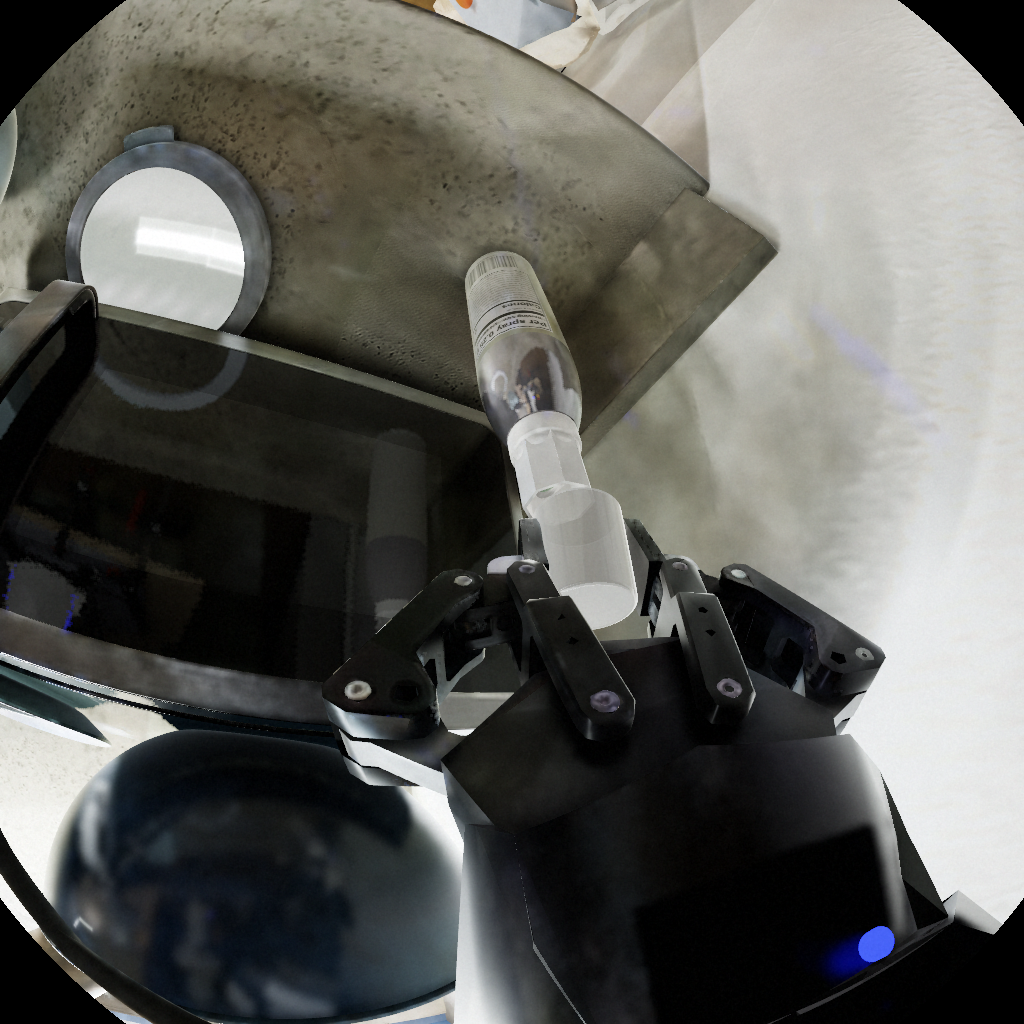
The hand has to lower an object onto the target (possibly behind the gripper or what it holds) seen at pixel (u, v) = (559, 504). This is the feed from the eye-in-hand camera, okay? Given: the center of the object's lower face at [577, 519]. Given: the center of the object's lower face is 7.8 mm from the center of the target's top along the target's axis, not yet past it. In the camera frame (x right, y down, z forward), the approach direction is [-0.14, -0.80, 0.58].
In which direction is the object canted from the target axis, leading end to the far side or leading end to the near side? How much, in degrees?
Far side, 8°
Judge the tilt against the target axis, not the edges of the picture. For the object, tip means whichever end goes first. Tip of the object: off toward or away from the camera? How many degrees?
Away, 8°
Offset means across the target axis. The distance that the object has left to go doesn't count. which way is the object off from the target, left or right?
right
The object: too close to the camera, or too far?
Too far
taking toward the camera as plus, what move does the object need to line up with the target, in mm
+2 mm
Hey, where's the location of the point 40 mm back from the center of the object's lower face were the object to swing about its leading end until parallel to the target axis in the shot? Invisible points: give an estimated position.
[600, 612]
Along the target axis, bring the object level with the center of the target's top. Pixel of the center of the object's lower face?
[572, 504]
